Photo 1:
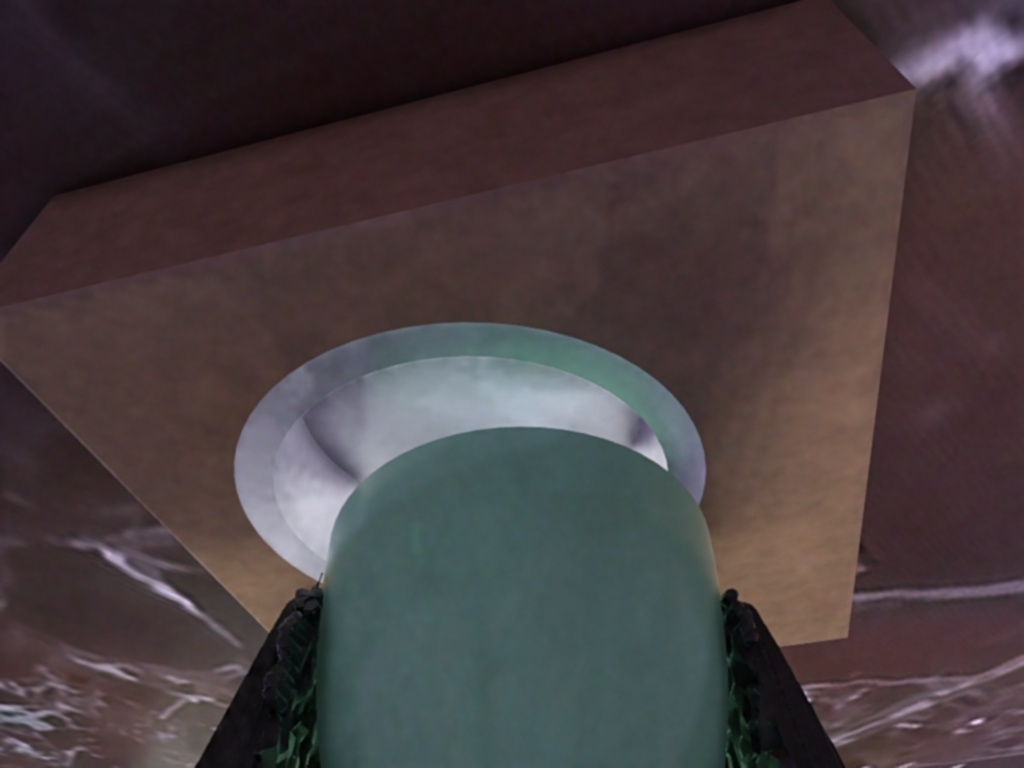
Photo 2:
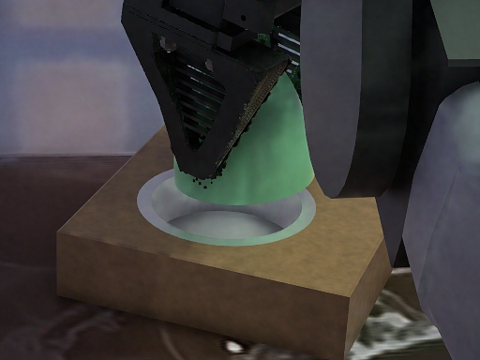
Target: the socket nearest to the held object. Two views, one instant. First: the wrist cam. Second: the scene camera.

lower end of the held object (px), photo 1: (519, 567)
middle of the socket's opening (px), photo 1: (473, 500)
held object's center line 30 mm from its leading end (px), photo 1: (522, 753)
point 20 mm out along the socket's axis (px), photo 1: (471, 608)
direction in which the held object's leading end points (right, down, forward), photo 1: [0.00, -0.61, 0.79]
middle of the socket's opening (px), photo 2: (226, 202)
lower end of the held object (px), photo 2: (244, 175)
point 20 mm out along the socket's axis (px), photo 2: (228, 160)
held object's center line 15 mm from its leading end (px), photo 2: (242, 143)
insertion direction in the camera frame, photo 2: [-0.05, 0.89, 0.45]
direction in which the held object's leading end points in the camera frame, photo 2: [0.05, 0.91, 0.41]
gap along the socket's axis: 11 mm
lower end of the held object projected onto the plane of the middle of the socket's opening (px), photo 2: (242, 198)
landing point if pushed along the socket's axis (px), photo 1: (517, 511)

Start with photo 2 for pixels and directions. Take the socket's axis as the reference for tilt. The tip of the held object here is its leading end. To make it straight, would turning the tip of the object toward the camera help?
No

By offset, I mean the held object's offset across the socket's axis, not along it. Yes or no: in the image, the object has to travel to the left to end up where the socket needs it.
Yes

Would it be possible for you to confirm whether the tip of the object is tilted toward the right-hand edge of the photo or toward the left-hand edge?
It is tilted toward the right-hand edge.

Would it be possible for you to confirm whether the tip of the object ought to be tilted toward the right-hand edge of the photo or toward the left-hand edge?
It ought to be tilted toward the left-hand edge.

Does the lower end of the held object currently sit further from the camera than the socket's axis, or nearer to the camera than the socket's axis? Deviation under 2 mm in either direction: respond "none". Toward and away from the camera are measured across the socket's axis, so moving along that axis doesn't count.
further

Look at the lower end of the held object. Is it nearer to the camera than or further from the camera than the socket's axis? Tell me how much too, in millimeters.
further, 5 mm
